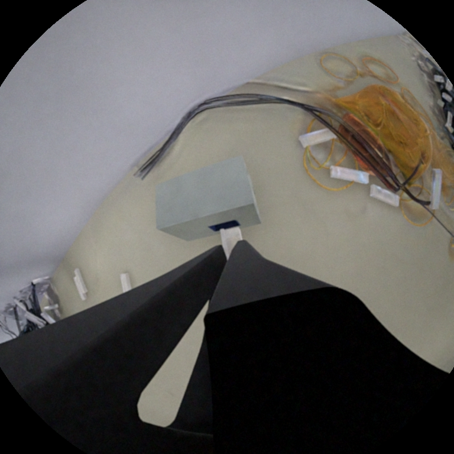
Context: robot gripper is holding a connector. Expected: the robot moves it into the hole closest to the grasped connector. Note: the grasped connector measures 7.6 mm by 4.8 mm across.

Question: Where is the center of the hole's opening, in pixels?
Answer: (224, 226)
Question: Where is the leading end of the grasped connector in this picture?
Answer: (230, 228)
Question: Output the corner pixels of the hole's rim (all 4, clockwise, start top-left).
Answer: (208, 226), (235, 219), (239, 225), (215, 231)
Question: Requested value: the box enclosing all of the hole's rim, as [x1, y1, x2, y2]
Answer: [208, 219, 239, 231]
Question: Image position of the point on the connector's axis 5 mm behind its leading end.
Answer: (232, 240)
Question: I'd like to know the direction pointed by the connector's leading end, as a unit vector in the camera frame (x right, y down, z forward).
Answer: [-0.17, -0.93, 0.32]
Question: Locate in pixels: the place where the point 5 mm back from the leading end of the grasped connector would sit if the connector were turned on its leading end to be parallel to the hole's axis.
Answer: (232, 240)
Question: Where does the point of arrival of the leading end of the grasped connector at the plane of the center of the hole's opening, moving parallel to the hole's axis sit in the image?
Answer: (228, 218)
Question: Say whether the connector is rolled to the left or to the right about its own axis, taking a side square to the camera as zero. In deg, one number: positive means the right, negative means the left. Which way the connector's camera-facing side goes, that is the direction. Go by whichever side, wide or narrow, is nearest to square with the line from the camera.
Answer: -9
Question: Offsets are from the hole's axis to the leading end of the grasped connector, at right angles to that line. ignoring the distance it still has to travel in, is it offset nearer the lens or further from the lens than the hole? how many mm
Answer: nearer the lens, 10 mm
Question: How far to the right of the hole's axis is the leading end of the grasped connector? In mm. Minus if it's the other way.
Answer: 2
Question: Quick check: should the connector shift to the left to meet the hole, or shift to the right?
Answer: It should shift to the left.
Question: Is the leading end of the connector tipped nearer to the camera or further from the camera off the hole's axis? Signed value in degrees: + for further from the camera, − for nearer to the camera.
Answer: 1
